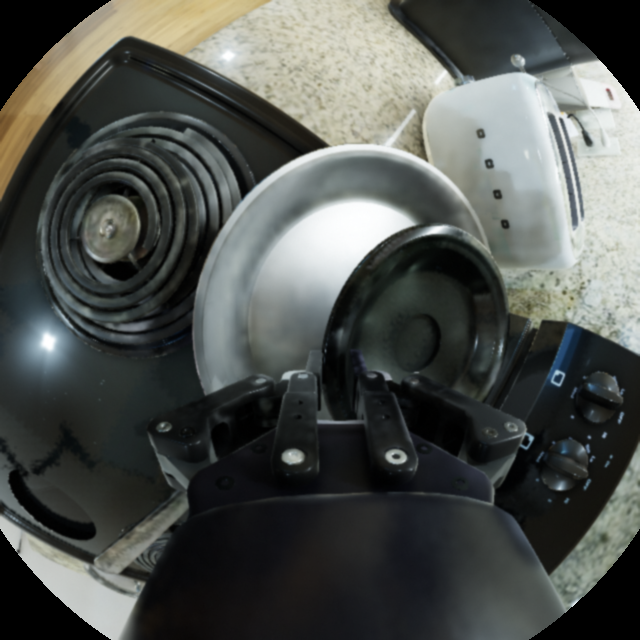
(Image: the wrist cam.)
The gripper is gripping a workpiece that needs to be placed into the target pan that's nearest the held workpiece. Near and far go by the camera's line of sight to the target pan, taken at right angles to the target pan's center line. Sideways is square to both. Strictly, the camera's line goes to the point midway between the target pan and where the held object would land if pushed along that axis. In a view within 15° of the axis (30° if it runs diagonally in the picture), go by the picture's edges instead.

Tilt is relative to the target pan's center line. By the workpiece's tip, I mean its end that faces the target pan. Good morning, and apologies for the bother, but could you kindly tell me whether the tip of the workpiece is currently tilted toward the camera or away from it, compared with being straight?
Away

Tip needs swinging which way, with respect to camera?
Toward the camera.

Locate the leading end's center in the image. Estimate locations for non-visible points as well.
(415, 342)

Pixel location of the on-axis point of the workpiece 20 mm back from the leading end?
(429, 349)

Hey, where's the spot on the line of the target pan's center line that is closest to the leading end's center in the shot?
(403, 337)

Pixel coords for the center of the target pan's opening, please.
(392, 332)

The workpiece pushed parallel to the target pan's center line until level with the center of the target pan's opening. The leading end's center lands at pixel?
(404, 337)

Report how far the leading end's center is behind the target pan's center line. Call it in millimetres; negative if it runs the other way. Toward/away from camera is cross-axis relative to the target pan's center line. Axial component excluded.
15.8

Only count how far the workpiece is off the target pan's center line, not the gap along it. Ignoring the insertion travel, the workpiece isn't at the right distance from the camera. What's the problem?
It's too far from the camera.

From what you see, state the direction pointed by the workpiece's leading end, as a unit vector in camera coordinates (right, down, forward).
[-0.27, -0.20, 0.94]

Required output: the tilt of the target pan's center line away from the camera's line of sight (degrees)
41

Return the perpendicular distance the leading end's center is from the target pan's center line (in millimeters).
15.8
